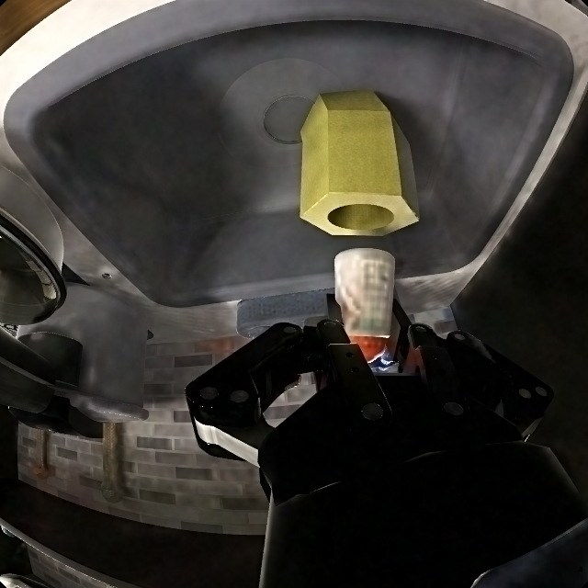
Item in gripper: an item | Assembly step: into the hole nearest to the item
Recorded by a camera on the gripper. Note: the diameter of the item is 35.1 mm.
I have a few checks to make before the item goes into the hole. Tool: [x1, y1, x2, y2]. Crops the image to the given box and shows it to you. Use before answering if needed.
[260, 170, 480, 390]
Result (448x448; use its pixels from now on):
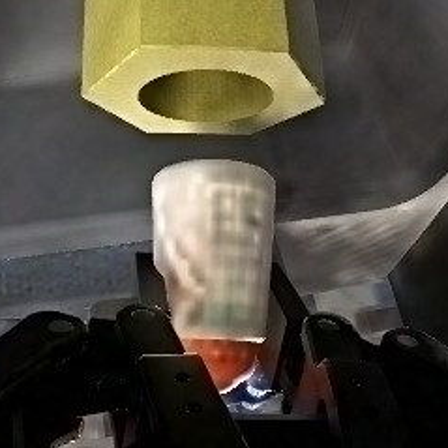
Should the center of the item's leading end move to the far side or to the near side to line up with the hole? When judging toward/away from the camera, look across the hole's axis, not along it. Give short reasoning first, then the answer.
Leading end at [213, 177], hole at [205, 98]
Gap along the axis ≈ 17.9 mm
Pushed straight in, it lands at [212, 118]
Its miss has a component of 19.8 px to the far side
Scale that way ≈ 1.31 px/mm
Offset = 19.8 / 1.31 = 15.1 mm
Answer: Near side
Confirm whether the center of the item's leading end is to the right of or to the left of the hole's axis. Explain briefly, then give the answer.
Leading end at [213, 177], hole at [205, 98]
Gap along the axis ≈ 17.9 mm
Pushed straight in, it lands at [212, 118]
Its miss has a component of 6.3 px right
Scale that way ≈ 3.54 px/mm
Offset = 6.3 / 3.54 = 1.8 mm
Answer: Right
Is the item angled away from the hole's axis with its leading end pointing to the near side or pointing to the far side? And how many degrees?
3° to the far side
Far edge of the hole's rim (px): [206, 122]
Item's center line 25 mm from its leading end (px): [212, 264]
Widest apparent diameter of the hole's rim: 136 px
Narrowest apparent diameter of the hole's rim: 53 px
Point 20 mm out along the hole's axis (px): [207, 169]
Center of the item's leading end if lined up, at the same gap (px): [207, 162]
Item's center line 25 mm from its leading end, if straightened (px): [213, 264]
